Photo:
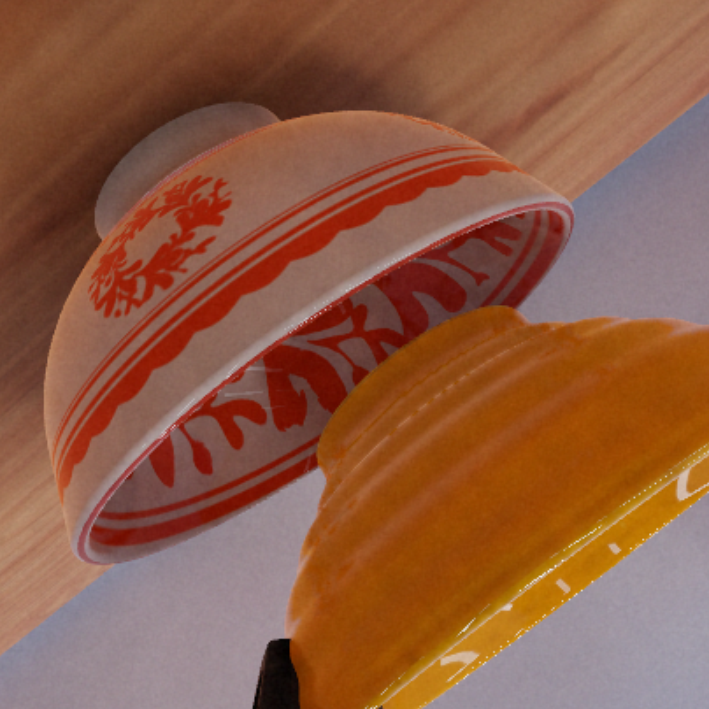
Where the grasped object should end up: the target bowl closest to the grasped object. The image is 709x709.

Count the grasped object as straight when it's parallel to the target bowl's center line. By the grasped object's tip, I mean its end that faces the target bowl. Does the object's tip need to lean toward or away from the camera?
It needs to lean toward the camera.
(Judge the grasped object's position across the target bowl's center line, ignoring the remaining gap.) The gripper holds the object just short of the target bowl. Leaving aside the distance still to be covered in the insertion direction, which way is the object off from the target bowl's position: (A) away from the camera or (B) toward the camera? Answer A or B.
A
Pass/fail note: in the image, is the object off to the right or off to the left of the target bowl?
Off to the right
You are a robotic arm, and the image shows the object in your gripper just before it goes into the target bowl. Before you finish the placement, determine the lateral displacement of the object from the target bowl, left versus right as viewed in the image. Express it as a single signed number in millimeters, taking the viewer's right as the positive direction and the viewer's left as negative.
+14 mm
